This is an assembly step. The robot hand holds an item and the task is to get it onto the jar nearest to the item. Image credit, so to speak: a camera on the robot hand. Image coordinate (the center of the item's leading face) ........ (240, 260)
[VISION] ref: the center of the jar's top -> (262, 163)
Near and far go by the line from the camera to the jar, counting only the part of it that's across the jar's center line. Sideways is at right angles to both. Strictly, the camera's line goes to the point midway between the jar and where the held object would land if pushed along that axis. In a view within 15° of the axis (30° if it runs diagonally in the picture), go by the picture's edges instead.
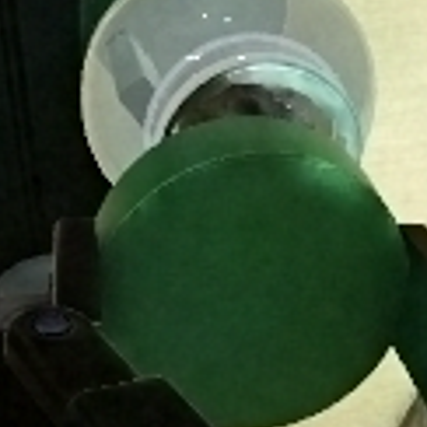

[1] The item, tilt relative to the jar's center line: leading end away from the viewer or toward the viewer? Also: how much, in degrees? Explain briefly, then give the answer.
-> If it were straight, the item would be seen about 33° from end-on
It's seen about 29° from end-on
Its back end leans 33 - 29 = 4° toward the viewer, so its leading end points away from the viewer
So: 4° away
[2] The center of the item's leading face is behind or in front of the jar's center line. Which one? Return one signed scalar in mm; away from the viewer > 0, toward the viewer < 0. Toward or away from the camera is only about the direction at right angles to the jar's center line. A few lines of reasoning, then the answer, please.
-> Leading end at (240, 260), jar at (262, 163)
Gap along the axis ≈ 32.8 mm
Pushed straight on, it lands at (215, 188)
Its miss has a component of 4.8 px away from the viewer
Scale that way ≈ 3.86 px/mm
Offset = 4.8 / 3.86 = 1.2 mm
So: 1.2
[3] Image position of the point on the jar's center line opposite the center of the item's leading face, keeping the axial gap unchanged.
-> (295, 232)
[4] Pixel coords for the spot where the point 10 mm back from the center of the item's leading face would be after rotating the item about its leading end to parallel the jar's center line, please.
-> (249, 287)
